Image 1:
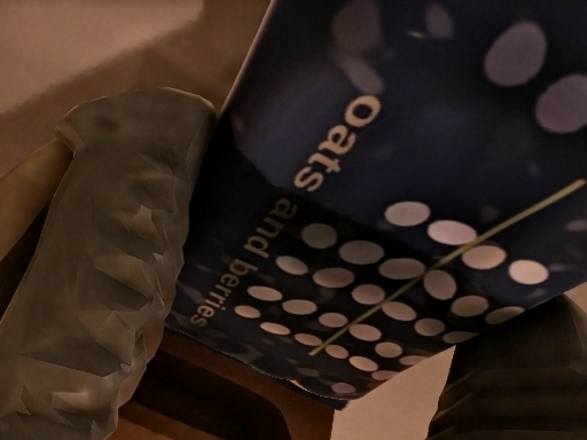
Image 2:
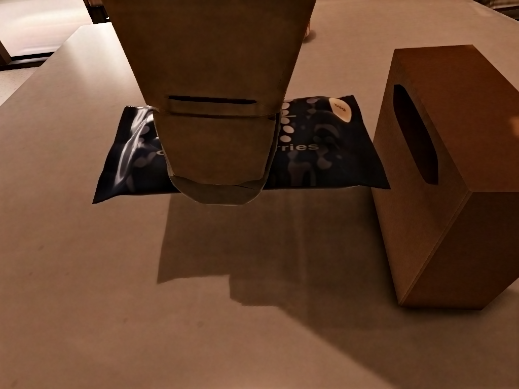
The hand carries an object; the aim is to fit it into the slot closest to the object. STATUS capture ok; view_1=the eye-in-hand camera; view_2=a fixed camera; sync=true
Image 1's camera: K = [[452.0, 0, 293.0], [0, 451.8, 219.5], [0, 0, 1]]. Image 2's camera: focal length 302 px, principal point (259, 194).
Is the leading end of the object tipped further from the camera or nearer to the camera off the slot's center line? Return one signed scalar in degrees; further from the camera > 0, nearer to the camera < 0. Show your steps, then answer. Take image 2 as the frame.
If it were straight, the object would be seen about 77° from end-on
It's seen about 72° from end-on
Its back end leans 77 - 72 = 5° nearer to the camera, so its leading end points further from the camera
So: 5
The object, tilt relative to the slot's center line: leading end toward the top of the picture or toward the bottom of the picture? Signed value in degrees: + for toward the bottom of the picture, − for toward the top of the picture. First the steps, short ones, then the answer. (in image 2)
Leading end at (370, 134)
50 mm back along its center line: (257, 138)
If it were straight, that would be at (258, 137)
The difference has a component of 1.1 px toward the bottom of the picture
At about 2.22 px/mm, that's 1.1 / 2.22 = 0.5 mm
Its back end leans asin(0.5 / 50) = 1° that way, so its leading end points toward the top of the picture
So: -1
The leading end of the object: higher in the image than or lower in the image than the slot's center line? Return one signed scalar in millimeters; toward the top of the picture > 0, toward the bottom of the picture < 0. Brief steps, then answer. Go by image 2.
Leading end at (370, 134), slot at (411, 127)
Gap along the axis ≈ 15.0 mm
Pushed straight in, it lands at (405, 133)
Its miss has a component of 5.8 px toward the bottom of the picture
Scale that way ≈ 2.4 px/mm
Offset = 5.8 / 2.4 = 2.4 mm
So: -2.4
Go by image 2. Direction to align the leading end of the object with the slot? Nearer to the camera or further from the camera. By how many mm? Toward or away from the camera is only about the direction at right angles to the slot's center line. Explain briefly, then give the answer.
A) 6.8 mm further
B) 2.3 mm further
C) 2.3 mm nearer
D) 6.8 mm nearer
Image 2: leading end at (370, 134), slot at (411, 127)
Image 1: leading end at (233, 362), slot at (191, 393)
Let g be the gap along the axis, d the offset away from image 2's camera, and s the offset downward in image 2
s ≈ 2.4 mm
In image 2 it looks 16.4 mm out along the axis: 0.94 g + 0.34 d = 16.4
In image 1 it looks 12.8 mm out along the axis: 0.42 g + 0.84 d + 0.33 s = 12.8
Solving: g = 15.0 mm, d = 6.8 mm
So: D
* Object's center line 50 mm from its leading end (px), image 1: (327, 279)
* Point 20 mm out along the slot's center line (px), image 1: (220, 371)
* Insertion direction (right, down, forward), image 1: [-0.51, 0.53, 0.67]
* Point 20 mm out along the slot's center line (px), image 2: (362, 128)
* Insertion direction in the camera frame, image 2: [0.99, 0.00, -0.12]
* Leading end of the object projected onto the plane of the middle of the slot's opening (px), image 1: (211, 379)
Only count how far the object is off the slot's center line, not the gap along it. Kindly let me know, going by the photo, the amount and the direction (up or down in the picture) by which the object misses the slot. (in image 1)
Up, 4.8 mm
